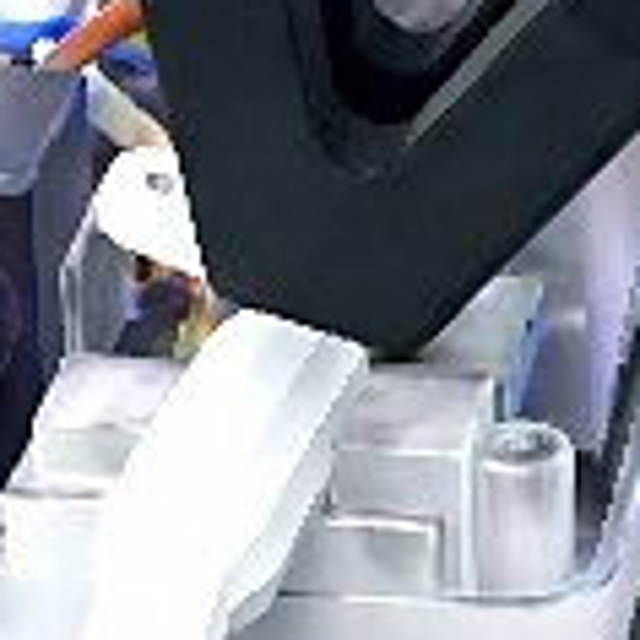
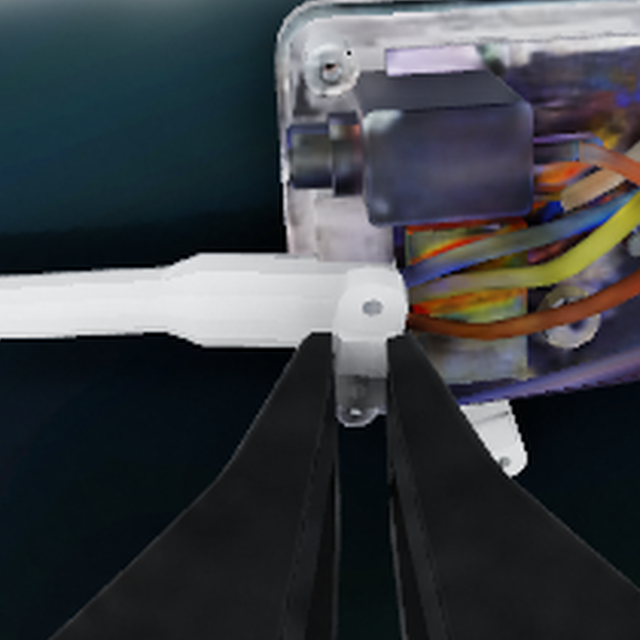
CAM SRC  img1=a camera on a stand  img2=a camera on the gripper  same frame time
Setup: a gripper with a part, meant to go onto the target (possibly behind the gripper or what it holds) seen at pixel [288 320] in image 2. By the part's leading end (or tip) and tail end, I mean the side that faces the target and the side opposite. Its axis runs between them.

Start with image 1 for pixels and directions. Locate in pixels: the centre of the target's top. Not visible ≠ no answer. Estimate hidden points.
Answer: x=227, y=396
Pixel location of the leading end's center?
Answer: x=250, y=260
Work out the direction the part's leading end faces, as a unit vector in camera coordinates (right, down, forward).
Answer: [-0.20, 0.75, 0.63]
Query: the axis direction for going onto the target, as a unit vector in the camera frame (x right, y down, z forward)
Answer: [0.05, 0.85, 0.52]
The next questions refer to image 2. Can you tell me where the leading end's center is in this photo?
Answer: x=364, y=334
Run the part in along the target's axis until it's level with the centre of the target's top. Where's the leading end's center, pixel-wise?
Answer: x=360, y=314
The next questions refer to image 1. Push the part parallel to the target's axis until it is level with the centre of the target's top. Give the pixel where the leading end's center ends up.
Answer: x=252, y=331
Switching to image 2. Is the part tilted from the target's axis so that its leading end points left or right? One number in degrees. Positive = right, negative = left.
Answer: 6
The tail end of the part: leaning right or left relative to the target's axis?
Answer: left
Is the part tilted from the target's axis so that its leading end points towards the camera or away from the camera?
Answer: towards
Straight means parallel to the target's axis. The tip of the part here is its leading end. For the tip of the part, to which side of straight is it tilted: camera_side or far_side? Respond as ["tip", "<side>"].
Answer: ["tip", "camera_side"]
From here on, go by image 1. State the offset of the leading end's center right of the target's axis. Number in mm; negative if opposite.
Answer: 2
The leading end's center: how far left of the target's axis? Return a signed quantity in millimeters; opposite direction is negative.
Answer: -2
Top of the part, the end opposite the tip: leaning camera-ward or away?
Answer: Camera-ward
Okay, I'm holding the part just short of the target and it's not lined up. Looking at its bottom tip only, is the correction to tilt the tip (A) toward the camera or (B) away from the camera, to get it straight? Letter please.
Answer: A
